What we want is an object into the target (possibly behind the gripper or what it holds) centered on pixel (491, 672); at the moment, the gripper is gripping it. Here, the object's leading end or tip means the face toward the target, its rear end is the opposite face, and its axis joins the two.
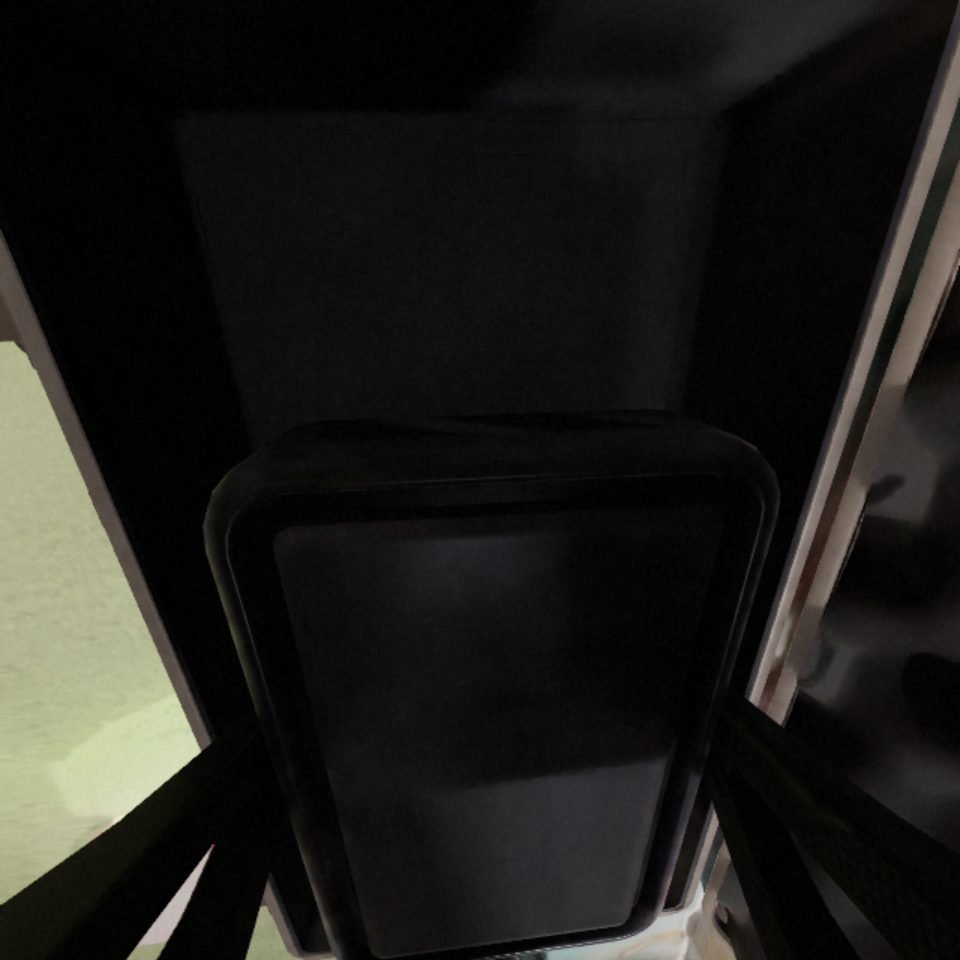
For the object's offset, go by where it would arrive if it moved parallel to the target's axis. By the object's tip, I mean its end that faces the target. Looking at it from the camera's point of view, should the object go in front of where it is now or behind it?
front
